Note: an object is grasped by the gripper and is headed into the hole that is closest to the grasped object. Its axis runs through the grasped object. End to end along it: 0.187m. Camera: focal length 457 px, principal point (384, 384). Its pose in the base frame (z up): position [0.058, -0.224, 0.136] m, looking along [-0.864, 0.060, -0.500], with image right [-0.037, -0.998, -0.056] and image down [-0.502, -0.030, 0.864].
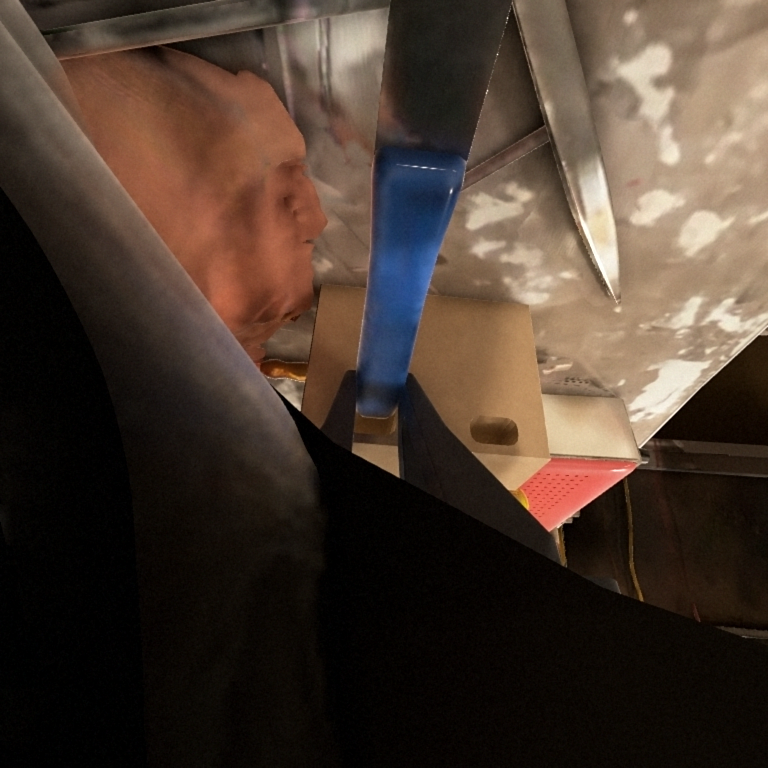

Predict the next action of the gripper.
Move the object 0.0019 m to the near side. Then slide it straight in.
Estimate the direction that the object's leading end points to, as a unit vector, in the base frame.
[-0.99, 0.14, 0.00]
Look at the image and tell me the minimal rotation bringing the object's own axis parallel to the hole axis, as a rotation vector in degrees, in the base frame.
[0, 0, 1]
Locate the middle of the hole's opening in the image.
(371, 419)
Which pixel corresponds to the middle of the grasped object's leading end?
(374, 412)
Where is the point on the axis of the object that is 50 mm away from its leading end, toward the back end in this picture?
(389, 330)
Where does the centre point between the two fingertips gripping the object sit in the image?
(377, 383)
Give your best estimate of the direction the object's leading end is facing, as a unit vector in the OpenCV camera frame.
[-0.10, 0.49, 0.86]
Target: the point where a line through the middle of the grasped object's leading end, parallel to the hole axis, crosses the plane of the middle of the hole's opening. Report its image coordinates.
(373, 415)
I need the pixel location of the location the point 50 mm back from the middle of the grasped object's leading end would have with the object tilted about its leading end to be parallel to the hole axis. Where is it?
(387, 330)
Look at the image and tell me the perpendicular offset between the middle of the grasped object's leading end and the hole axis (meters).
0.0019 m
